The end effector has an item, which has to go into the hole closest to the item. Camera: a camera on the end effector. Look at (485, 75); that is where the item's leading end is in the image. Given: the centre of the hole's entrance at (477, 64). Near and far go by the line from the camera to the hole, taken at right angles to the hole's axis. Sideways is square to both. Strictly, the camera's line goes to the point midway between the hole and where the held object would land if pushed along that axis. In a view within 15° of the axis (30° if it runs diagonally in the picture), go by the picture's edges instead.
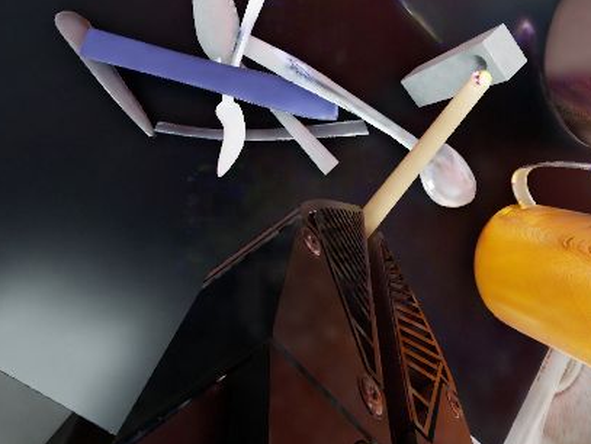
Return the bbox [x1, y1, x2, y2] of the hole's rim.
[468, 54, 487, 73]

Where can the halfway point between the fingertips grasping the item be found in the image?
(339, 244)

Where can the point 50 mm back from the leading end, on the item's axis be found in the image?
(434, 138)

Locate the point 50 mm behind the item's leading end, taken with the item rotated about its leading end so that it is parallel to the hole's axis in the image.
(417, 139)

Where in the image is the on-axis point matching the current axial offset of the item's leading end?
(473, 68)

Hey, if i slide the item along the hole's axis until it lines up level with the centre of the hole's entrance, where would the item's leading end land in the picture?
(489, 70)

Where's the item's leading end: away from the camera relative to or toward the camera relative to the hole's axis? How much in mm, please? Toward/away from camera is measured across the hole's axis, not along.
toward, 2.4 mm

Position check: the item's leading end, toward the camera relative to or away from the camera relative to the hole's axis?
toward

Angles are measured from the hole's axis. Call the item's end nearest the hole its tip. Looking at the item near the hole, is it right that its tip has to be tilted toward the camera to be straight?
Yes

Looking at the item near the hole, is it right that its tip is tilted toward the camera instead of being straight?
No
